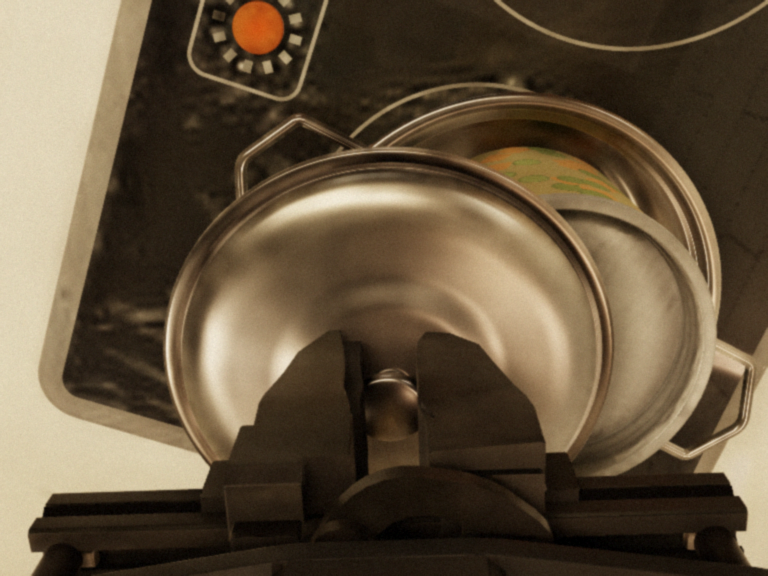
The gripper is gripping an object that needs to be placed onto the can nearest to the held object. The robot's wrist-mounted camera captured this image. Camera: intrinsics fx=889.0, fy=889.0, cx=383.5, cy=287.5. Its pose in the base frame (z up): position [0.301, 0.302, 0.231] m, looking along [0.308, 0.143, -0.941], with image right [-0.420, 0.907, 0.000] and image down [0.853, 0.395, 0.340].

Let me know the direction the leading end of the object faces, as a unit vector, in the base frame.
[-0.07, -0.04, -1.00]
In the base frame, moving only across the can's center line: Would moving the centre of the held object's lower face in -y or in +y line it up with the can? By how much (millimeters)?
+y, 31 mm
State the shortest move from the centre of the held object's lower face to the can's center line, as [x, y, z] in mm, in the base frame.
[-14.9, 31.2, 0.0]
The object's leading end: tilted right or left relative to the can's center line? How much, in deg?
Right, 1°
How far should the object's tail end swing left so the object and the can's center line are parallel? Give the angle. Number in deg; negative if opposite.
-1
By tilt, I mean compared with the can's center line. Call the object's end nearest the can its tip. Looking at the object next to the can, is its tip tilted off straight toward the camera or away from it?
Its tip is tilted off toward the camera.
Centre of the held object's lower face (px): (389, 363)
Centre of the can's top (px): (555, 352)
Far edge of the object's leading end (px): (436, 536)
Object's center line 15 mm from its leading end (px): (389, 402)
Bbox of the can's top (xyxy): [394, 195, 716, 490]
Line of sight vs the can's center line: 26°
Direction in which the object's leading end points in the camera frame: [0.00, -0.41, 0.91]
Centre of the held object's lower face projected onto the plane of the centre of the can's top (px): (389, 354)
